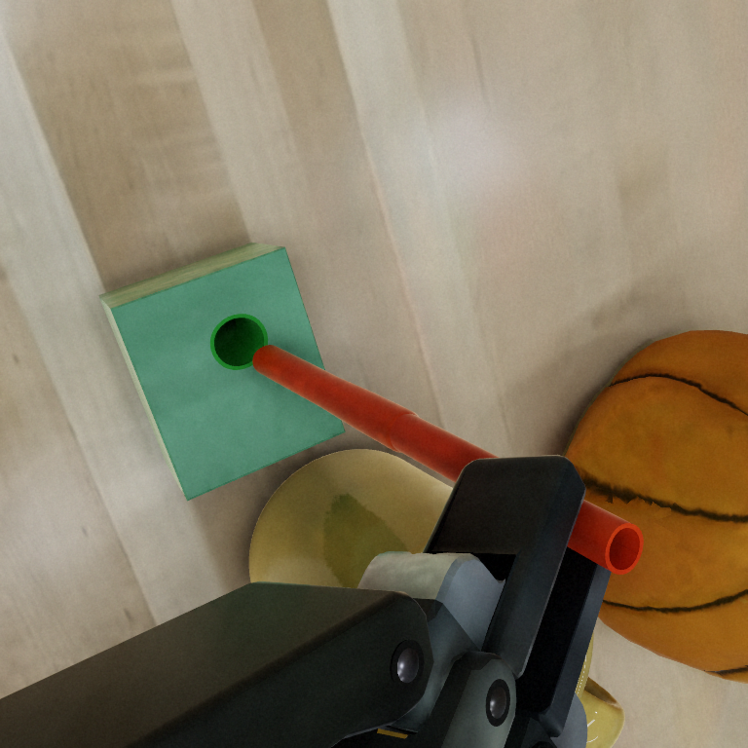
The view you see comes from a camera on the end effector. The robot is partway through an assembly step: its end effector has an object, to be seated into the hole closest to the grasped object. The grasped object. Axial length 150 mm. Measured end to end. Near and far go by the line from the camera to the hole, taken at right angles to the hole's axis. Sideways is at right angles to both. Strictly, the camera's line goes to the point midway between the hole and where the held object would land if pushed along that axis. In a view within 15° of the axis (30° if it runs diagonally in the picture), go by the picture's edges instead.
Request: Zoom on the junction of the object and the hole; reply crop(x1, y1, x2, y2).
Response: crop(210, 290, 360, 440)
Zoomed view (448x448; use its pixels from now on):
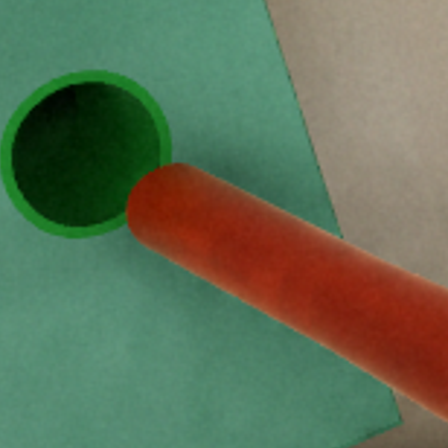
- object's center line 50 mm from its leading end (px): [386, 321]
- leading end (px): [171, 206]
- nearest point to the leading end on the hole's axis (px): [94, 159]
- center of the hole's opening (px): [86, 154]
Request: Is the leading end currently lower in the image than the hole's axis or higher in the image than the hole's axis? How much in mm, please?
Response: lower, 0.1 mm
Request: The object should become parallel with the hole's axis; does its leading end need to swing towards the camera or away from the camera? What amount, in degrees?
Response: away, 7 degrees
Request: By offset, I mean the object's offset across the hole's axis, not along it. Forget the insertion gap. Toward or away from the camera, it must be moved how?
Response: Toward the camera
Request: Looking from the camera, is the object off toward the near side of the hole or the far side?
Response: Far side
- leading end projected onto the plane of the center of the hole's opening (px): [162, 201]
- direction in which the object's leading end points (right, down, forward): [-0.48, -0.21, 0.85]
